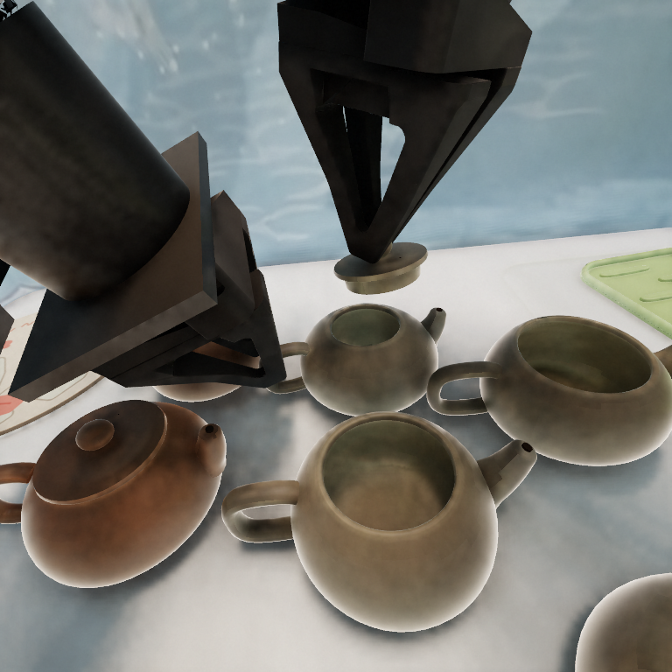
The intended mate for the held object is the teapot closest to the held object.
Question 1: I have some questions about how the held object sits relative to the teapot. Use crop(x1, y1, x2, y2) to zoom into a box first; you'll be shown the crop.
crop(280, 230, 480, 430)
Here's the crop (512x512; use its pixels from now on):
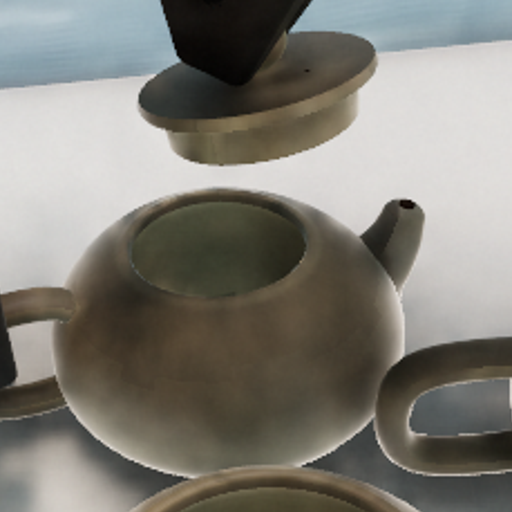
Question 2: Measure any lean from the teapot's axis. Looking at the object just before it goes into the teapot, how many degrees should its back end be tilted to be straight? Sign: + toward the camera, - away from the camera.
+7°
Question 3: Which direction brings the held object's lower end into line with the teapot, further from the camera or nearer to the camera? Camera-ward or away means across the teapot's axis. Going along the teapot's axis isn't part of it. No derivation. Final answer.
Further
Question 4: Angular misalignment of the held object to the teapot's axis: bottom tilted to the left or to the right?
Right
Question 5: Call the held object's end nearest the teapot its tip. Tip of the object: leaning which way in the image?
Right
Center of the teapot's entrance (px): [215, 241]
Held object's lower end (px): [263, 125]
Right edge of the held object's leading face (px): [359, 105]
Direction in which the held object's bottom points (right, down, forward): [0.23, 0.85, 0.46]
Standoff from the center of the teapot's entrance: 33.6 mm
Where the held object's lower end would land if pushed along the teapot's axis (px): [269, 269]
